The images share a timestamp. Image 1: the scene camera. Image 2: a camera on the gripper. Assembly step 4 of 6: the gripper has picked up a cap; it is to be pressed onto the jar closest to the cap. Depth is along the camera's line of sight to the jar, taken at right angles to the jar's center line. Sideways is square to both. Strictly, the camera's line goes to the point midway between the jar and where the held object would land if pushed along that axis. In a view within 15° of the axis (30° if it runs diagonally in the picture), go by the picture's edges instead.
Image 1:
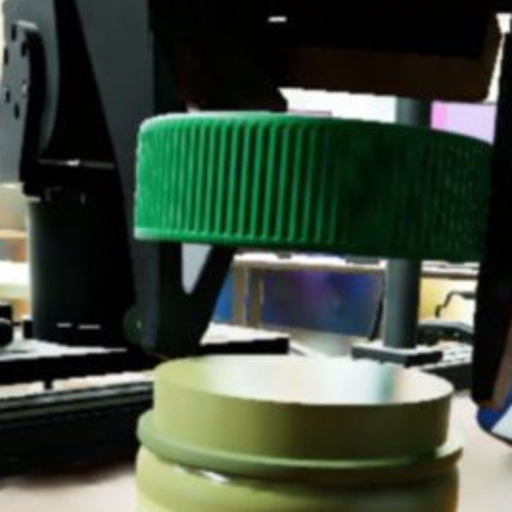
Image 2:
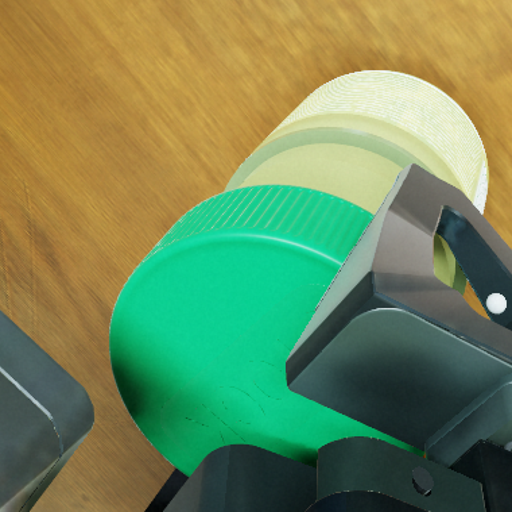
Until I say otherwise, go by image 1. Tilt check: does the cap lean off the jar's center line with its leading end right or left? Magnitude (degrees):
0.9° left
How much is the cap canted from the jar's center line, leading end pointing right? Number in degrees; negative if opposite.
-0.9
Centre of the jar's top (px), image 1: (303, 375)
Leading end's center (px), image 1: (311, 250)
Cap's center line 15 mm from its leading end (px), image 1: (317, 166)
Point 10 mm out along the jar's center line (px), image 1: (306, 325)
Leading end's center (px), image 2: (295, 328)
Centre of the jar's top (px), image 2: (326, 274)
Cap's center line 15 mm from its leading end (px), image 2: (273, 371)
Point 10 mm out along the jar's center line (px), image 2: (315, 295)
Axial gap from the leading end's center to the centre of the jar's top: 0.0240 m
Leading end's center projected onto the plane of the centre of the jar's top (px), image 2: (325, 273)
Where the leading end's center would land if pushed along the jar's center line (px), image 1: (303, 376)
